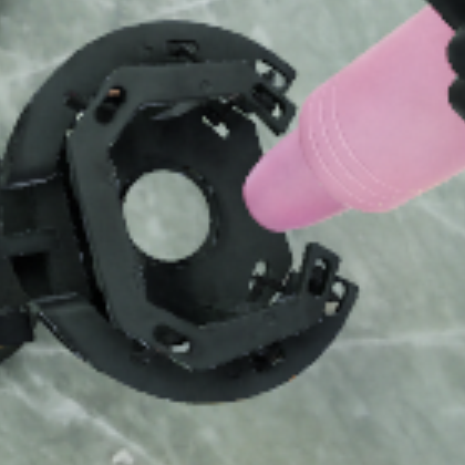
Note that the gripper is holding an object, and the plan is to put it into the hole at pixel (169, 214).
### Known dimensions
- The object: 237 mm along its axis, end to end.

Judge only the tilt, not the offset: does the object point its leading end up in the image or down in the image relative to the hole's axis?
down
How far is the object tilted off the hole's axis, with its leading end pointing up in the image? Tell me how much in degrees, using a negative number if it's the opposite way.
-14
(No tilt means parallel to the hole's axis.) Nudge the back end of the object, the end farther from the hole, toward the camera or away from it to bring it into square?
Toward the camera
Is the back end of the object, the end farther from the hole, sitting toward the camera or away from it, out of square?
Away from it
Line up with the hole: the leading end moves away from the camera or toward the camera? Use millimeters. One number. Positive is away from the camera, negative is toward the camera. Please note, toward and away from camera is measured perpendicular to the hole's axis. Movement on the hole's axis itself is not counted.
-9
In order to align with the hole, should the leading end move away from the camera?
no
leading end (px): (269, 201)
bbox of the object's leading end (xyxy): [241, 170, 297, 233]
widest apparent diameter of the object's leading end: 68 px
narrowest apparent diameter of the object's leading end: 49 px
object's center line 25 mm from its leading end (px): (327, 165)
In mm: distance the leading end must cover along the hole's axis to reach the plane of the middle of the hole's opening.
Can't tell exactly at this size: roughly 45 to 75 mm. A closer look would settle it.
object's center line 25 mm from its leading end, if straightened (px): (311, 195)
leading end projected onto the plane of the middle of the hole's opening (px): (197, 211)
